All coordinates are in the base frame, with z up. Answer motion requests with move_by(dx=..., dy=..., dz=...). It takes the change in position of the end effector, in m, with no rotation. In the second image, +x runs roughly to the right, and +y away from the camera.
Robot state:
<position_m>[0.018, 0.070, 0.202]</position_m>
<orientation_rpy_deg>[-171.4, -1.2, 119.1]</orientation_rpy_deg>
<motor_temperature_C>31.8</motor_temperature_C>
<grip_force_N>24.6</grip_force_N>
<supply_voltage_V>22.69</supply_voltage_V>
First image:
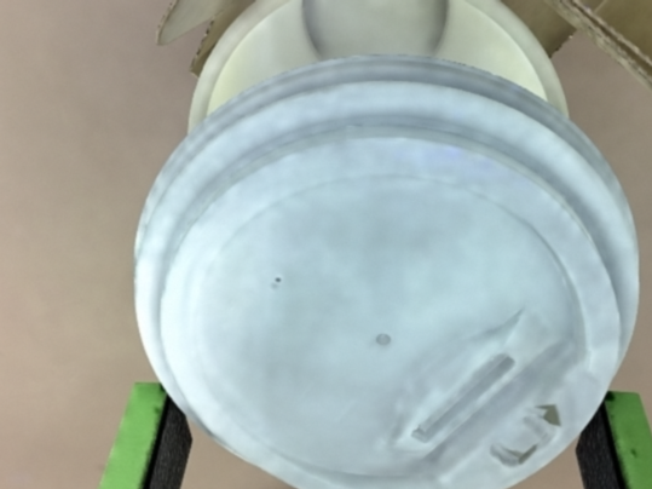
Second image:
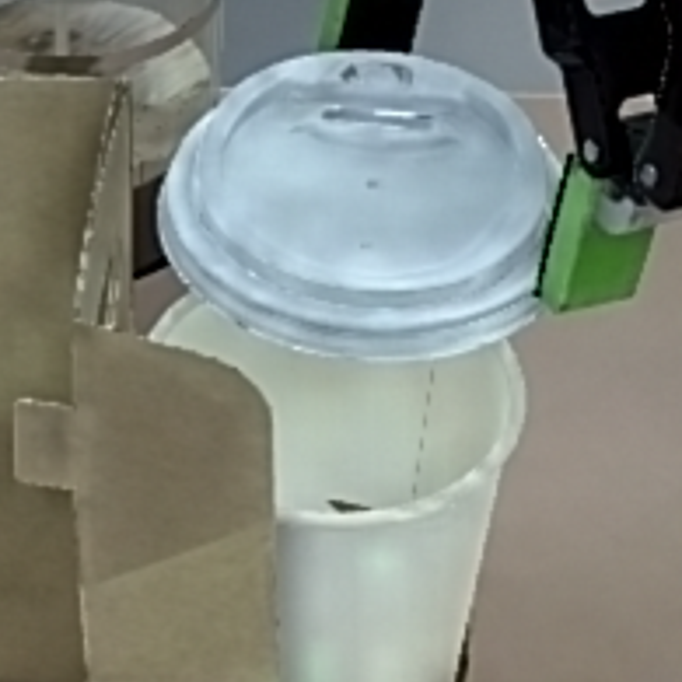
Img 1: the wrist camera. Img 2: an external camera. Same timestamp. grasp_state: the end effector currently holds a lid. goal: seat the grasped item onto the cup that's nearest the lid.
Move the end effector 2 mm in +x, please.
move_by(dx=0.002, dy=0.000, dz=0.000)
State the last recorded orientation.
[-171.4, -1.2, 119.1]
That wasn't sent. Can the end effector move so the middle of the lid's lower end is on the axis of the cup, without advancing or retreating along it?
move_by(dx=-0.007, dy=-0.004, dz=0.000)
